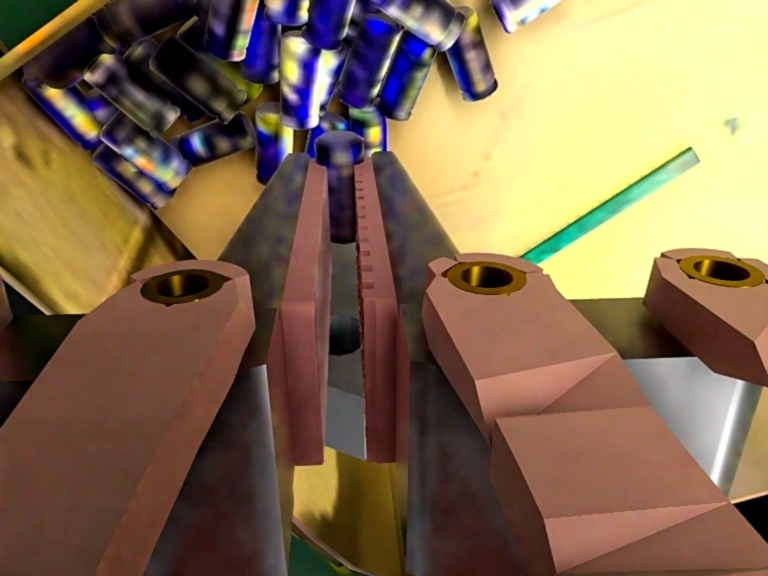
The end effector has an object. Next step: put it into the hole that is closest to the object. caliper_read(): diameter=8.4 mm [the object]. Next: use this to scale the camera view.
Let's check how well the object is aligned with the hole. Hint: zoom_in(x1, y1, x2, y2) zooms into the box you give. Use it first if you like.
zoom_in(180, 110, 530, 460)
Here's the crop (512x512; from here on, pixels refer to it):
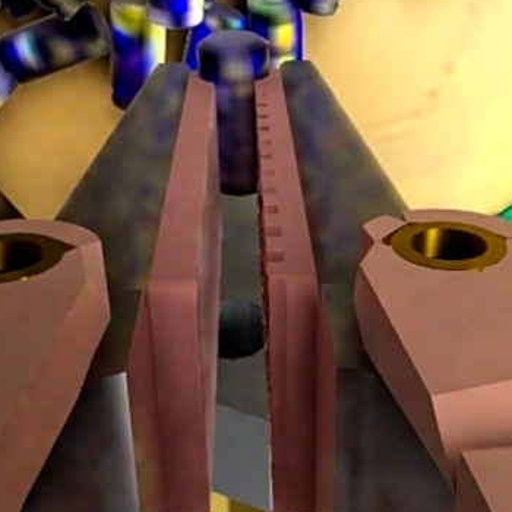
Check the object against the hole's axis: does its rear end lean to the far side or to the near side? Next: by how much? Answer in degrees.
10° to the far side
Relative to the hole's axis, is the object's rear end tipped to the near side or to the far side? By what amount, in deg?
10° to the far side
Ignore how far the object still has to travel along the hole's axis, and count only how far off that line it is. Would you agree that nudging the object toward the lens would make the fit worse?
Yes
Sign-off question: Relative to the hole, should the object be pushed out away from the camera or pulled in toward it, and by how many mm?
Out away from the camera, 1.6 mm
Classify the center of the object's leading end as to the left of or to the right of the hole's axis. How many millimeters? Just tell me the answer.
1.9 mm right
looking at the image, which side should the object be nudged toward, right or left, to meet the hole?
left
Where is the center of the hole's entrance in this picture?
[232, 328]
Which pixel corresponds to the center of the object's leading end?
[239, 183]
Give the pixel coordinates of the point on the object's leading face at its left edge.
[205, 185]
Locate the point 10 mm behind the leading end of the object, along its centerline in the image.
[235, 108]
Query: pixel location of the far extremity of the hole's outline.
[231, 298]
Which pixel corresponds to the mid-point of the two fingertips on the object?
[237, 151]
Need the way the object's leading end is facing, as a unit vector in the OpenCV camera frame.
[0.01, 0.85, 0.53]
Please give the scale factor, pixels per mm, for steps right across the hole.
6.9
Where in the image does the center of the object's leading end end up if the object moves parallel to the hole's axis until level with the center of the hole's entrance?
[246, 335]
